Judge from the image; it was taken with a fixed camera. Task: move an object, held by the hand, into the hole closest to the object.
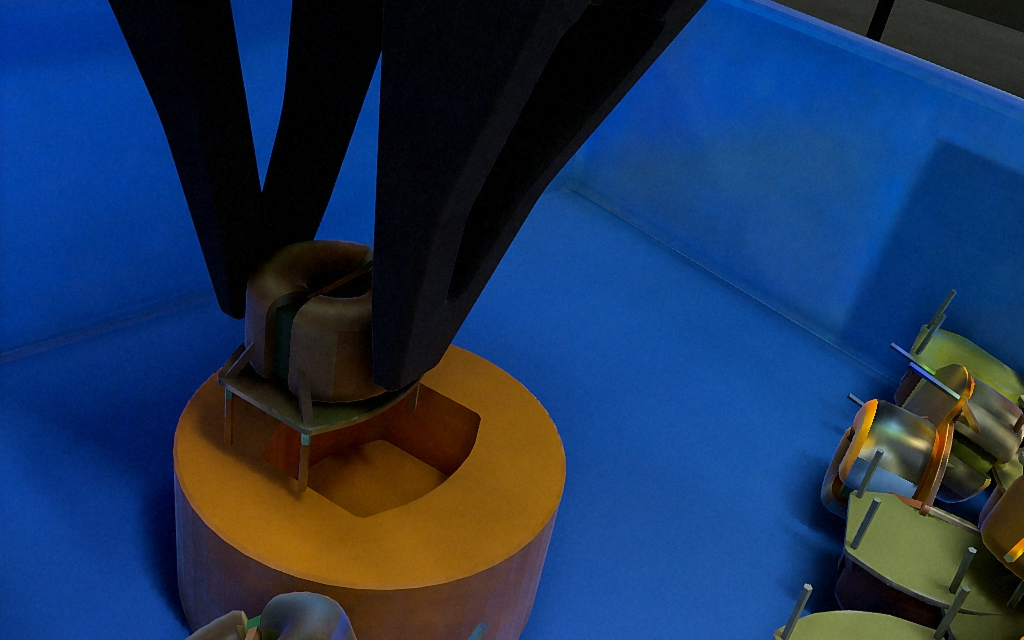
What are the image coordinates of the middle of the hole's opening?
(377, 435)

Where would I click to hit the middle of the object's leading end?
(324, 425)

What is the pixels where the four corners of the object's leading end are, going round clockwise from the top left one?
(221, 443), (343, 368), (417, 409), (302, 494)

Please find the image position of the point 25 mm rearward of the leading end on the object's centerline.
(335, 299)

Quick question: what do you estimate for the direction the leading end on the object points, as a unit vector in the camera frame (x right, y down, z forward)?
[-0.17, 0.84, 0.52]

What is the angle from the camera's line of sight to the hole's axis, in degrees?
50 deg

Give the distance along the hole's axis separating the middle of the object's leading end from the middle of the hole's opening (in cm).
0.2 cm

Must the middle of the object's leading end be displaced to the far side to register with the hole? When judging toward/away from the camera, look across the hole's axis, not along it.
yes

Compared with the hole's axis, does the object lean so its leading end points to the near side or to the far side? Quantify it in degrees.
near side, 1 deg

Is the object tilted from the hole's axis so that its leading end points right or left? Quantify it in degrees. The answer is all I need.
left, 1 deg

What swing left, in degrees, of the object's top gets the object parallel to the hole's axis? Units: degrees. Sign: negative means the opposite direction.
+1
